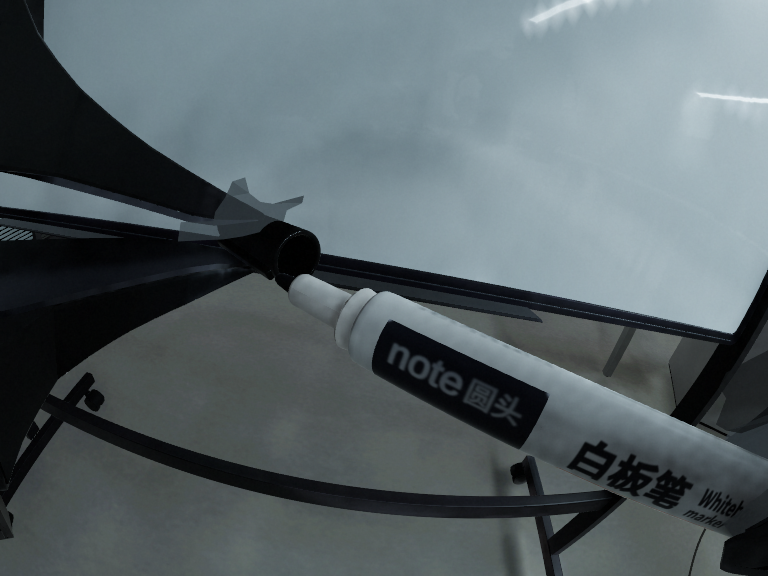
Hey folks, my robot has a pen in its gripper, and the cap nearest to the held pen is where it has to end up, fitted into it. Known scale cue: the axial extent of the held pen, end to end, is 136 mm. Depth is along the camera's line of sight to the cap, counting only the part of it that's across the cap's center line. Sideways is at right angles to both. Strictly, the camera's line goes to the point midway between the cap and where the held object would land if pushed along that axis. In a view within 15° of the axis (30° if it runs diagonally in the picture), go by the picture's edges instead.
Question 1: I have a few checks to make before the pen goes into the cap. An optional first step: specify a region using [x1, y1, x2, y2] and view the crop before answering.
[150, 160, 400, 410]
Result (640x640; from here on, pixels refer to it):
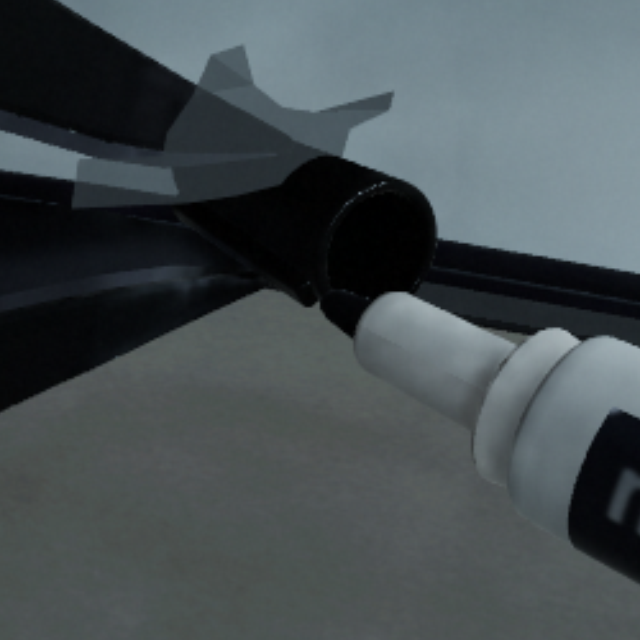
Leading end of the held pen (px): (324, 298)
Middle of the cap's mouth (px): (380, 253)
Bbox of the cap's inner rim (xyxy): [328, 193, 428, 310]
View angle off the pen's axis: 49°
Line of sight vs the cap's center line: 42°
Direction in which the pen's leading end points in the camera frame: [-0.82, -0.37, 0.43]
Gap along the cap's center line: 2.7 mm
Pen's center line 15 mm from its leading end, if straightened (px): (429, 367)
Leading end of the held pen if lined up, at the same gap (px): (397, 262)
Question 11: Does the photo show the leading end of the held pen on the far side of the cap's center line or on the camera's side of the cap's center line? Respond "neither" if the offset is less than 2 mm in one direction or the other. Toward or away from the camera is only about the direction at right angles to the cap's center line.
Camera's side
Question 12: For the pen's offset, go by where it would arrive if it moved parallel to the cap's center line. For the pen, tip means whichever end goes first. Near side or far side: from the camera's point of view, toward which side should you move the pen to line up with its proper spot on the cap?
Far side
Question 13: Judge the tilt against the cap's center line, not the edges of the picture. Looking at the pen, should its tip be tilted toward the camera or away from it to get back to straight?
away
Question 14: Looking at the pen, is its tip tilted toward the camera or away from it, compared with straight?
toward
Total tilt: 9°
